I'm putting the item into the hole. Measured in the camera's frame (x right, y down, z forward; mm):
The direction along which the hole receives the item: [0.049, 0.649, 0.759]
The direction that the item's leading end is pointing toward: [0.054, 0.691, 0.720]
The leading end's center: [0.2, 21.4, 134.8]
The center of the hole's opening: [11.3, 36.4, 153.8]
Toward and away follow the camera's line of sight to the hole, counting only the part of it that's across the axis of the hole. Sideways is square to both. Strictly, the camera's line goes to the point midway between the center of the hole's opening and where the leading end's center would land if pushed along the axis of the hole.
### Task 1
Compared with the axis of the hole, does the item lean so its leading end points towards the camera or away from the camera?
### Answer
towards

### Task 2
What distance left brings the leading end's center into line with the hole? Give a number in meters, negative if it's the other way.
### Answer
-0.010

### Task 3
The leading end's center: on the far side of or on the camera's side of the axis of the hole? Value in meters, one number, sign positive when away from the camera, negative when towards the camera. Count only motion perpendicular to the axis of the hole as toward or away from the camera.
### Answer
-0.001
